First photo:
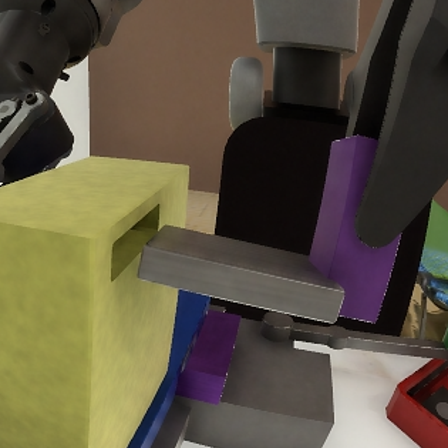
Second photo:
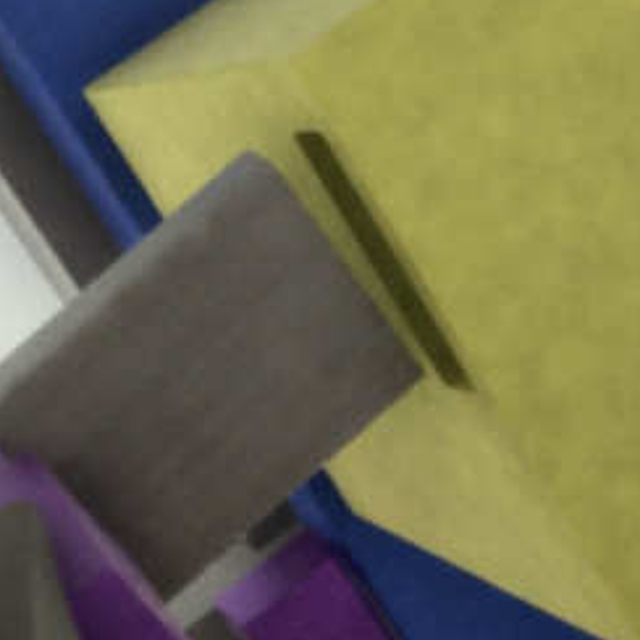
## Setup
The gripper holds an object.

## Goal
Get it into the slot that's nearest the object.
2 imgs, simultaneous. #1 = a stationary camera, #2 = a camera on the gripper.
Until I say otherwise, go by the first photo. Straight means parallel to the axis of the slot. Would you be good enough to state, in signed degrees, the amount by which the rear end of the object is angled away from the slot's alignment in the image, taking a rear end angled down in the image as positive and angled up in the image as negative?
+3°
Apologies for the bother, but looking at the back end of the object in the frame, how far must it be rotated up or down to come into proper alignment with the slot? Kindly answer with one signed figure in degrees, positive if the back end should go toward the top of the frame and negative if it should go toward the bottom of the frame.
+3°
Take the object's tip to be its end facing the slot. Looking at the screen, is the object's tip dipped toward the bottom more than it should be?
No
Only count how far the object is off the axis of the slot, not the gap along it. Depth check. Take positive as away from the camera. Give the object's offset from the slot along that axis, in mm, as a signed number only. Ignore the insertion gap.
-2
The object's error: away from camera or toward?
Toward the camera.
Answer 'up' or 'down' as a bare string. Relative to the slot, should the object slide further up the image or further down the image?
up
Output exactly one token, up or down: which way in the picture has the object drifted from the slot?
down
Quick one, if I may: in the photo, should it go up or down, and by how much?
Up, 1 mm
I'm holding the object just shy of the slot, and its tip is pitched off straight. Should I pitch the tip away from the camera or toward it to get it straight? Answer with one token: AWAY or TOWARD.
AWAY
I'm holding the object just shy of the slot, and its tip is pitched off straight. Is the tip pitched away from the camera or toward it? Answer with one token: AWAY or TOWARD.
TOWARD
